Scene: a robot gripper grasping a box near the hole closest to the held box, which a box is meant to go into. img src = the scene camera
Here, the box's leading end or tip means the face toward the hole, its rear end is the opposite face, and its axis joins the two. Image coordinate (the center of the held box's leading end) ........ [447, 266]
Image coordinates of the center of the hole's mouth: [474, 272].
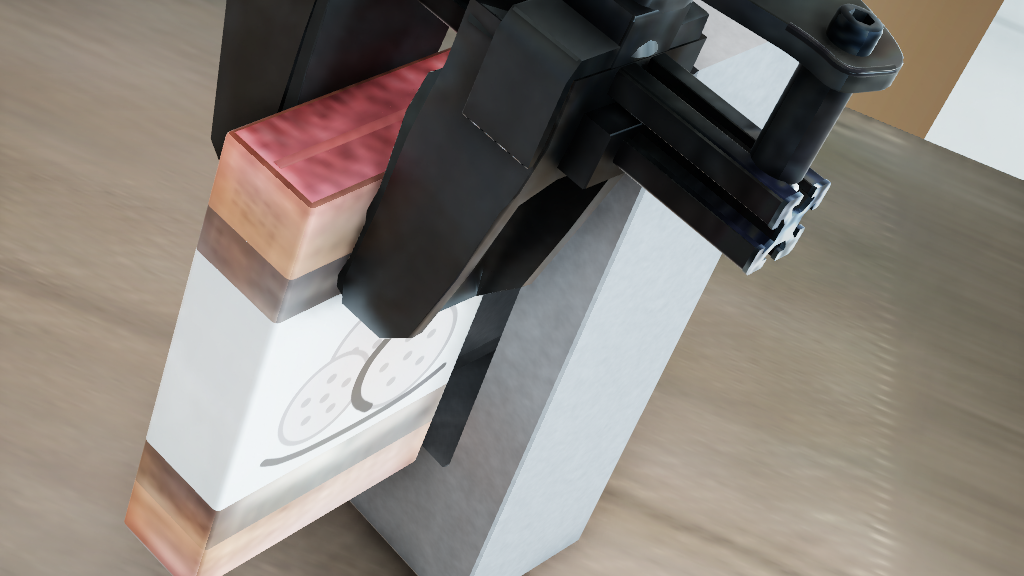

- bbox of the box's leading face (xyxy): [349, 31, 566, 466]
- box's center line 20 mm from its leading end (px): [350, 314]
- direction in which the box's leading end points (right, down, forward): [0.65, -0.34, 0.68]
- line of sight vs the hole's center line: 52°
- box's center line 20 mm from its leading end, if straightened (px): [344, 313]
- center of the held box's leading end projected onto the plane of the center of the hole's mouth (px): [466, 257]
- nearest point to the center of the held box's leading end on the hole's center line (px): [455, 281]
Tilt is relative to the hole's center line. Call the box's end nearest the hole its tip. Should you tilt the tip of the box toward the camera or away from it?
toward
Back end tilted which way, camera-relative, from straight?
Toward the camera.
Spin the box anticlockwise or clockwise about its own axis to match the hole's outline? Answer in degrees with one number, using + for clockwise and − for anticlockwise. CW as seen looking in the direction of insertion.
0
